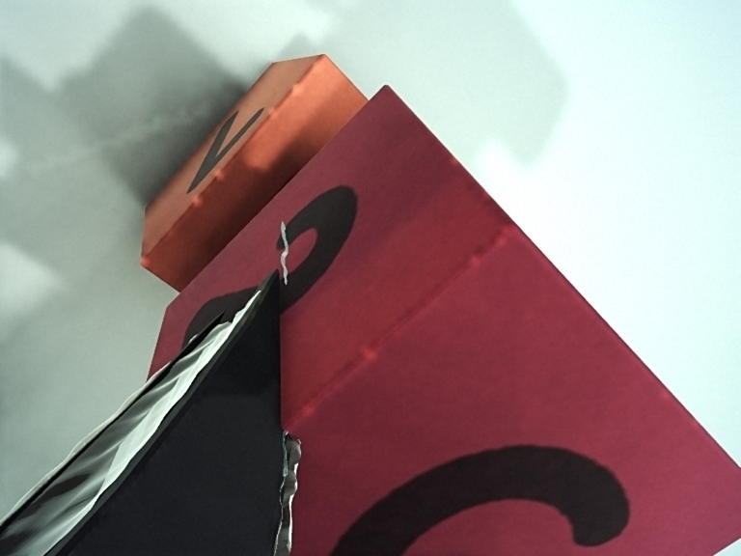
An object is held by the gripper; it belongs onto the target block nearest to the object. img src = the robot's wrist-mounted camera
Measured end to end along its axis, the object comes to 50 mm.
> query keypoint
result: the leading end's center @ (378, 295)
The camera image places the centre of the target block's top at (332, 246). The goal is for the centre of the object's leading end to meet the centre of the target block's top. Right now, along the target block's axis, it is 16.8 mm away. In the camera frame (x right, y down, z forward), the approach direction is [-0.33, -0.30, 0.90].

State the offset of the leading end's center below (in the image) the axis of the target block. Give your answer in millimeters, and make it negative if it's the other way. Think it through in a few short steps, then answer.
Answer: Leading end at (378, 295), target block at (332, 246)
Gap along the axis ≈ 16.8 mm
Pushed straight on, it lands at (349, 267)
Its miss has a component of 21.9 px toward the bottom of the picture
Scale that way ≈ 4.92 px/mm
Offset = 21.9 / 4.92 = 4.5 mm
Final answer: 4.5
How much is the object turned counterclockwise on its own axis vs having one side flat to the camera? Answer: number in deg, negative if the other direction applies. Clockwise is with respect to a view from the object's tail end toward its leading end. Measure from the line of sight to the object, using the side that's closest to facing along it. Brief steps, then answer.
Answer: Across its leading end, its midline runs from (280, 384) to (489, 194)
Square to the camera, that would run from (241, 340) to (516, 249)
So it's rolled about 27° counterclockwise
Final answer: 27
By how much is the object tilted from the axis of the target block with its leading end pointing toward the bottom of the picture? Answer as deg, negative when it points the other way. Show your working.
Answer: Leading end at (378, 295)
50 mm back along its center line: (464, 551)
If it were straight, that would be at (555, 465)
The difference has a component of 78.4 px toward the bottom of the picture
At about 8.55 px/mm, that's 78.4 / 8.55 = 9.2 mm
Its tail end leans asin(9.2 / 50) = 11° that way, so its leading end points toward the top of the picture
Final answer: -11
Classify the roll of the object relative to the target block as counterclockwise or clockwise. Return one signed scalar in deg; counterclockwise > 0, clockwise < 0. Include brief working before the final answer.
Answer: Across its leading end, its midline runs from (280, 384) to (489, 194)
Matched to the target block, that would run from (279, 383) to (490, 195)
So it's rolled about 1° counterclockwise
Final answer: 1
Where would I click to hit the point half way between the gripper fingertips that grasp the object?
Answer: (377, 386)
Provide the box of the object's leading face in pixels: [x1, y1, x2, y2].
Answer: [165, 81, 571, 446]
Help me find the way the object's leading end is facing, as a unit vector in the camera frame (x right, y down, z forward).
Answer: [-0.16, -0.48, 0.86]
